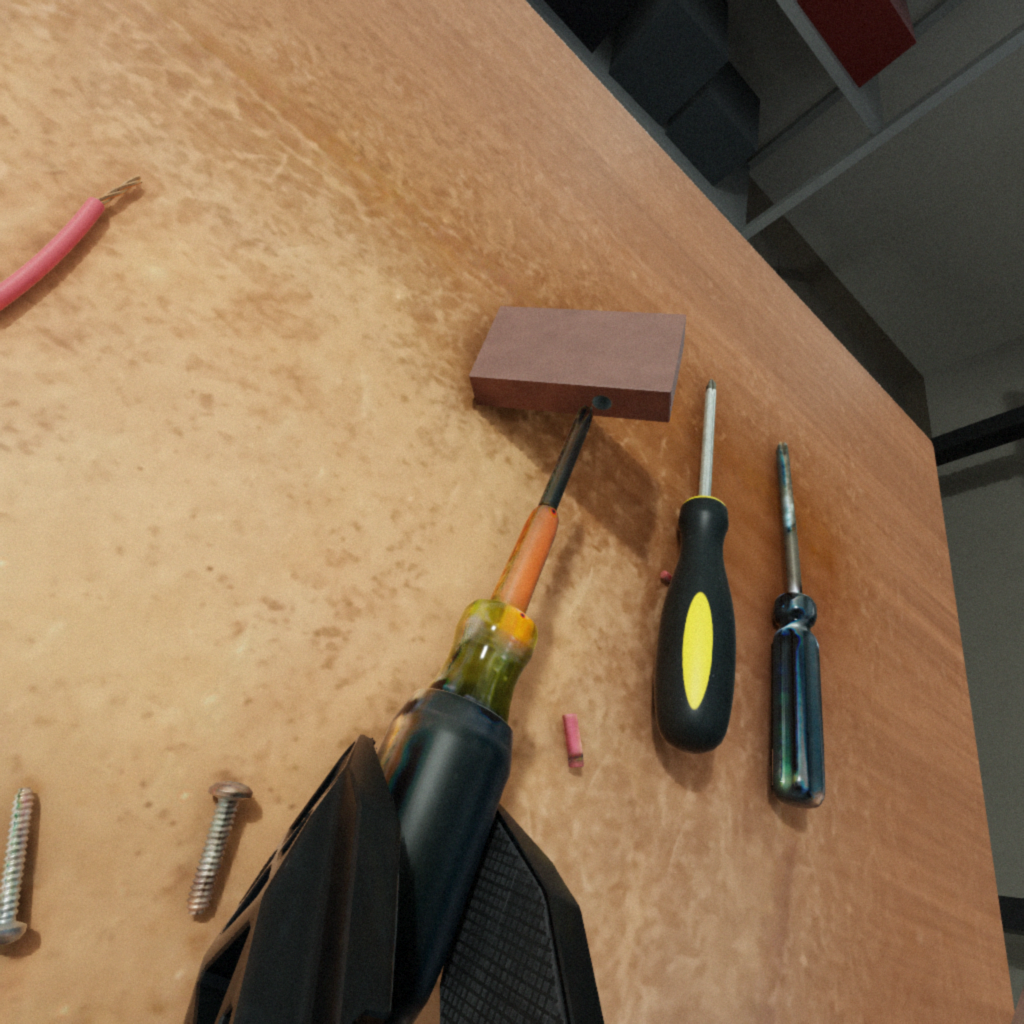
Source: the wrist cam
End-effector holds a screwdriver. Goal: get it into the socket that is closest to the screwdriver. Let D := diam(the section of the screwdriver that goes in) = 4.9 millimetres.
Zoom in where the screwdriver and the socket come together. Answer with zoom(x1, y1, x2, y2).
zoom(480, 340, 660, 520)
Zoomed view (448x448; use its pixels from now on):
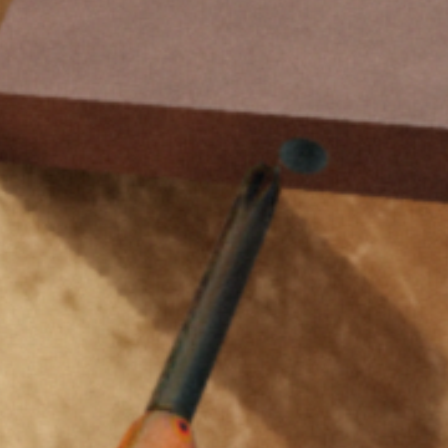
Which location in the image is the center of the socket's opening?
(303, 156)
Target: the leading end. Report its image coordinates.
(269, 169)
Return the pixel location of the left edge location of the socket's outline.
(280, 150)
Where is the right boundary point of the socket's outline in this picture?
(326, 162)
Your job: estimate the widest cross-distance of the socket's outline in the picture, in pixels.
47
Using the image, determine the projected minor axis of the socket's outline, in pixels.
33
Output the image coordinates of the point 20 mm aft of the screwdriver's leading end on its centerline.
(215, 298)
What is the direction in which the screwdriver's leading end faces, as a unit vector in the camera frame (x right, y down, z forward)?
[0.35, -0.77, 0.53]
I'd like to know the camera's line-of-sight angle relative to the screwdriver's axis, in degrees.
47
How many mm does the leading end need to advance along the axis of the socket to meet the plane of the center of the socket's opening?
6.3 mm
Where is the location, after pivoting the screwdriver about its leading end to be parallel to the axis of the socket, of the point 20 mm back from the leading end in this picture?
(230, 303)
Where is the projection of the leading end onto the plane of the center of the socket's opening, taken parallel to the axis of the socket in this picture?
(281, 130)
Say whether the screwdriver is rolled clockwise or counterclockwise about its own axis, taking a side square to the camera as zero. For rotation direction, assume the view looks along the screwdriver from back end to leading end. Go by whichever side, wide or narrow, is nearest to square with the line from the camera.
counterclockwise
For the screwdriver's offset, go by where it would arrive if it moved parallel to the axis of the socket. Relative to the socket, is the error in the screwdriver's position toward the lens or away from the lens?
Toward the lens
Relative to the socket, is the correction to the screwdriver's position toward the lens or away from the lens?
Away from the lens
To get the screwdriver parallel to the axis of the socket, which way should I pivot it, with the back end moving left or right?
right
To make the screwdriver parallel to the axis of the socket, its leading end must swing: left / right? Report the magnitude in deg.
5° left
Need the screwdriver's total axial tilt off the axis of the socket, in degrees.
5
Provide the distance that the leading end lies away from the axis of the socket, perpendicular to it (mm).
4.5
